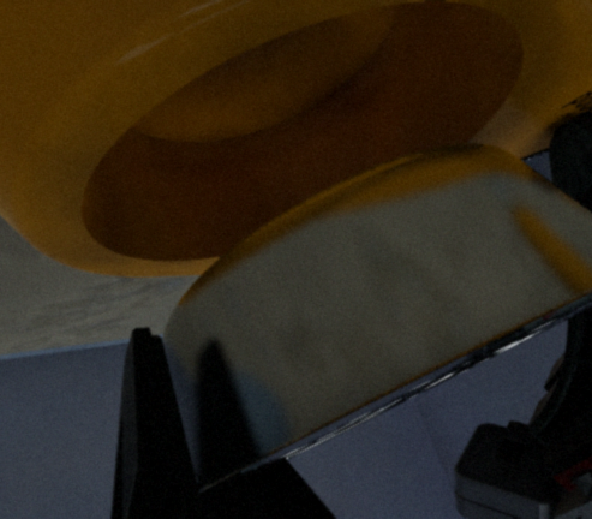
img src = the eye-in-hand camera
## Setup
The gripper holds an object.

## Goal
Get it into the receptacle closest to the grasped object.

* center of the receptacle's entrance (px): (300, 169)
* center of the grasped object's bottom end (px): (327, 255)
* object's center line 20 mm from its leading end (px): (363, 318)
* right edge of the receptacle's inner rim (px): (518, 79)
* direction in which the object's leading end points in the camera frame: [-0.42, -0.84, 0.34]
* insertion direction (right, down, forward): [-0.31, -0.91, 0.29]
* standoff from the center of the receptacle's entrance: 27 mm
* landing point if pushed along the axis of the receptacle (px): (294, 171)
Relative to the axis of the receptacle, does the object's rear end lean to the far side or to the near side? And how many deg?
2.2 degrees to the near side
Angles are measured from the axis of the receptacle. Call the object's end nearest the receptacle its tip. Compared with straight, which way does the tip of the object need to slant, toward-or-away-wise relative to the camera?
Toward the camera
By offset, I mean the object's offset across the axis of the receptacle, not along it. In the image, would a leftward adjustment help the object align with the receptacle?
No
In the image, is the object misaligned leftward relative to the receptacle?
Yes
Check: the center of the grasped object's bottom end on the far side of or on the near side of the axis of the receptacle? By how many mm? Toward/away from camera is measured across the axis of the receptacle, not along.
1 mm to the near side
